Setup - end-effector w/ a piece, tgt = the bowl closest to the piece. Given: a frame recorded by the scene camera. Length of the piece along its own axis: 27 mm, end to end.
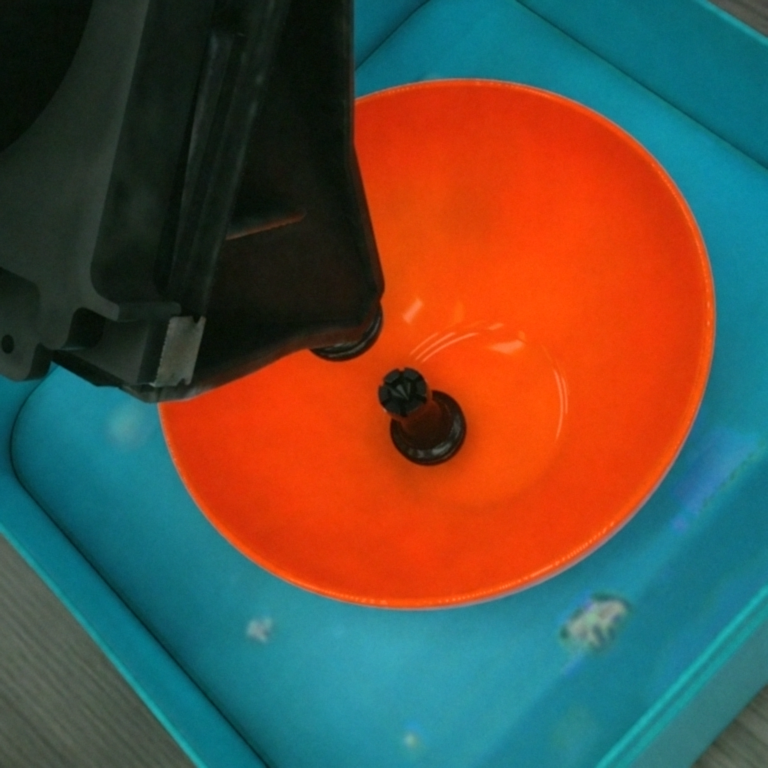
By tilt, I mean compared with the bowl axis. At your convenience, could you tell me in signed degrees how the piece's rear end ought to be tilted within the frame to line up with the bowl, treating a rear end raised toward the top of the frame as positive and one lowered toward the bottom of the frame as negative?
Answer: -4°
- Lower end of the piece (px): (343, 325)
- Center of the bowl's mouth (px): (420, 323)
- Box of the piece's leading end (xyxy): [302, 287, 385, 363]
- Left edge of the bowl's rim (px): (162, 352)
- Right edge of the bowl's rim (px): (705, 290)
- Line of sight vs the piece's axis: 33 degrees
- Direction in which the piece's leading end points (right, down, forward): [0.24, 0.43, 0.87]
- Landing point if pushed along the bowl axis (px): (344, 327)
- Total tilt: 4 degrees
